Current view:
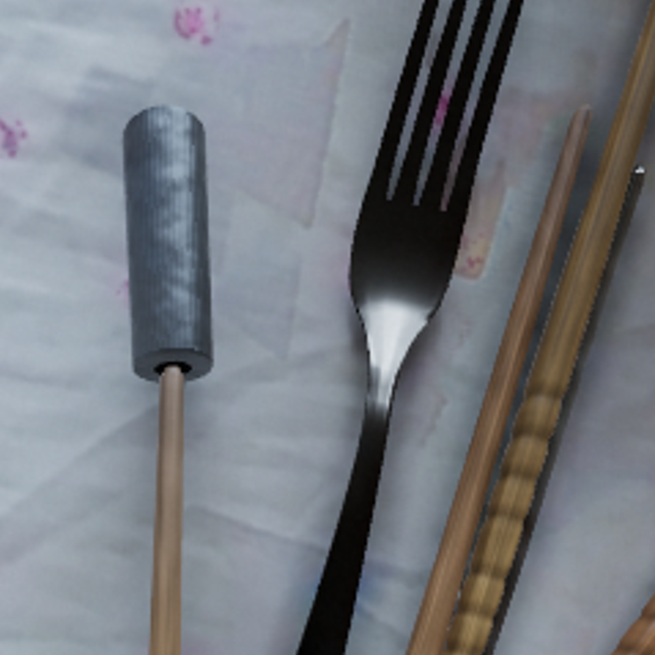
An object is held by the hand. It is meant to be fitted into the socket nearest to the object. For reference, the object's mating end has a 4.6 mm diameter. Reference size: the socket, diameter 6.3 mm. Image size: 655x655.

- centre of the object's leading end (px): (172, 368)
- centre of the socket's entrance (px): (172, 368)
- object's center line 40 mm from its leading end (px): (166, 613)
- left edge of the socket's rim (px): (153, 369)
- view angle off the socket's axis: 70°
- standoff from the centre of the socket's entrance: 1.4 mm
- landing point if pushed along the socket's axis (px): (172, 359)
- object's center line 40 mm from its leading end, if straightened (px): (182, 615)
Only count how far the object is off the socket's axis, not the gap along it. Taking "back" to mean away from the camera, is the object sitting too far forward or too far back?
too far forward
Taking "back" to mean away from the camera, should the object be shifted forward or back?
back
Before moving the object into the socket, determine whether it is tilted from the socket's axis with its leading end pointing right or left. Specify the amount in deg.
right, 4°
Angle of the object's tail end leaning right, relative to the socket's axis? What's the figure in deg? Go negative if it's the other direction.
-4
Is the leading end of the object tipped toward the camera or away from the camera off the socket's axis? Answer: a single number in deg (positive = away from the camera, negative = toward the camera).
-5
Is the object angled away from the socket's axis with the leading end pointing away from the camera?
no
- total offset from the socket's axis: 4.0 mm
